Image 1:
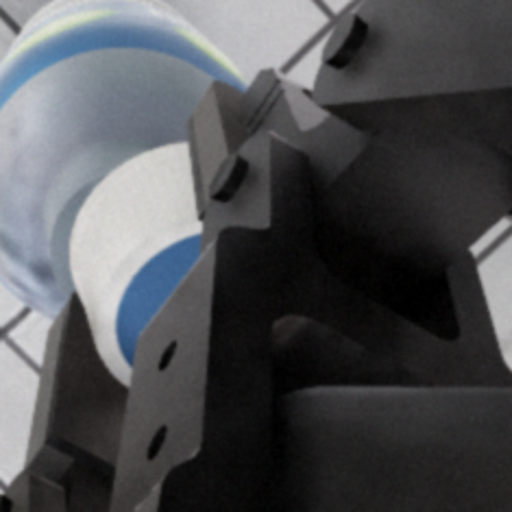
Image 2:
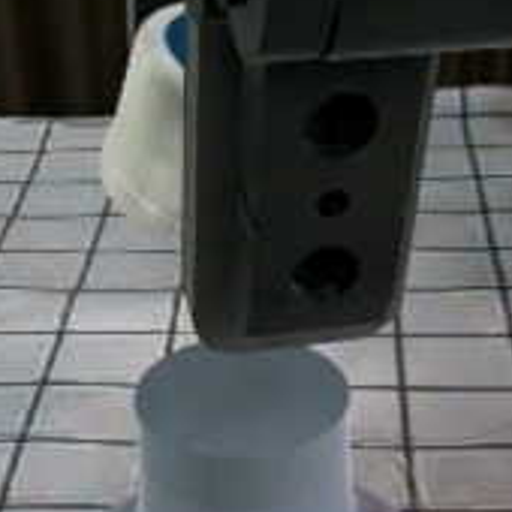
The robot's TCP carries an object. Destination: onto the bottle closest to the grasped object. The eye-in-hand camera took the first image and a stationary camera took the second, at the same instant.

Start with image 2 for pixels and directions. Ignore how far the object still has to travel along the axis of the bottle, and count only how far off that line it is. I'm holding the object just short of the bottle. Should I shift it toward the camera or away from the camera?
I should shift it toward the camera.
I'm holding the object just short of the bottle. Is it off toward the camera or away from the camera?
It's off away from the camera.
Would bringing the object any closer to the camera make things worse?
No
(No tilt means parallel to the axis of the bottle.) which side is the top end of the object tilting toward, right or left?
right
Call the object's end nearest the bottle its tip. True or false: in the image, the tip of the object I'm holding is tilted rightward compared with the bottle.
False
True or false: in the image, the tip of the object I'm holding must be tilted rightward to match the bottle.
True
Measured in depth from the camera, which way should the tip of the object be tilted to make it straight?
Toward the camera
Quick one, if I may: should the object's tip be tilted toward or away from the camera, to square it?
Toward
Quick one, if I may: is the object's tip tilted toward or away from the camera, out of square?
Away
